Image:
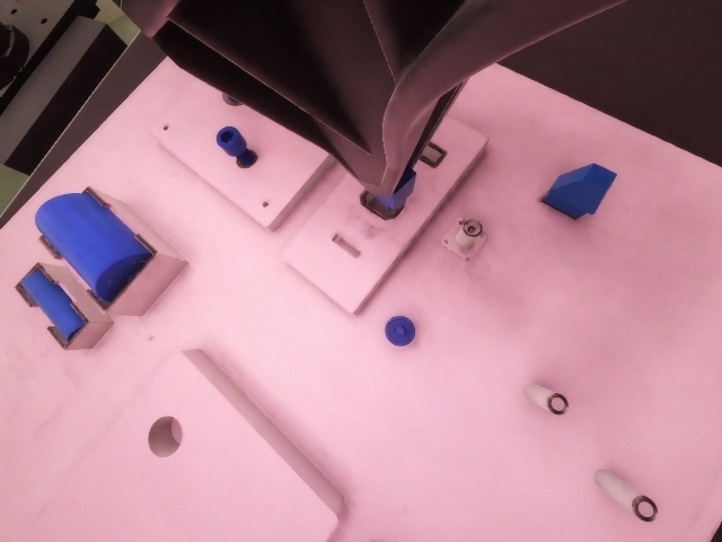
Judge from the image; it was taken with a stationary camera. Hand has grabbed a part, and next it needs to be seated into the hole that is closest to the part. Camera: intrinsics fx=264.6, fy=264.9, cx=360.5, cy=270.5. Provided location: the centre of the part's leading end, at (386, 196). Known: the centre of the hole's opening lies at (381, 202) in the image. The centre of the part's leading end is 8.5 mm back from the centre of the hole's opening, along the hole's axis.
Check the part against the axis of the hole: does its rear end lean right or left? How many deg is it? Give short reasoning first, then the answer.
Lower end at (386, 196)
10 mm back along its center line: (386, 186)
If it were straight, that would be at (386, 186)
The difference has a component of 0.5 px right
At about 2.25 px/mm, that's 0.5 / 2.25 = 0.2 mm
Its rear end leans asin(0.2 / 10) = 1° that way, so its lower end points left
Answer: Right, 1°
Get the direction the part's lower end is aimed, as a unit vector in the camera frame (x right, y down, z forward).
[0.10, 0.17, 0.98]
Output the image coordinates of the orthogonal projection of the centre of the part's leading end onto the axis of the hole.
(380, 194)
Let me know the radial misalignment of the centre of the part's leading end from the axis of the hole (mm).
3.3 mm
